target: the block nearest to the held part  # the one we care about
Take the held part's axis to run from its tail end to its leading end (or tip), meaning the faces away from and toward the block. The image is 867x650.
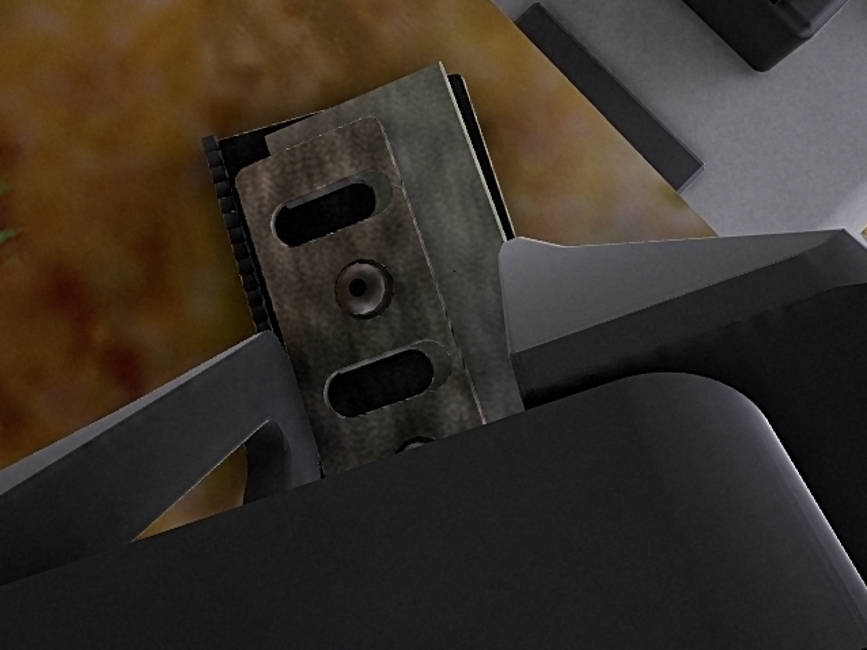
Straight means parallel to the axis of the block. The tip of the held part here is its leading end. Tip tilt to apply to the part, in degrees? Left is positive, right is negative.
+17°
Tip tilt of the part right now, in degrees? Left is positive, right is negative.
-17°
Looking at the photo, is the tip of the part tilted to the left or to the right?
To the right.
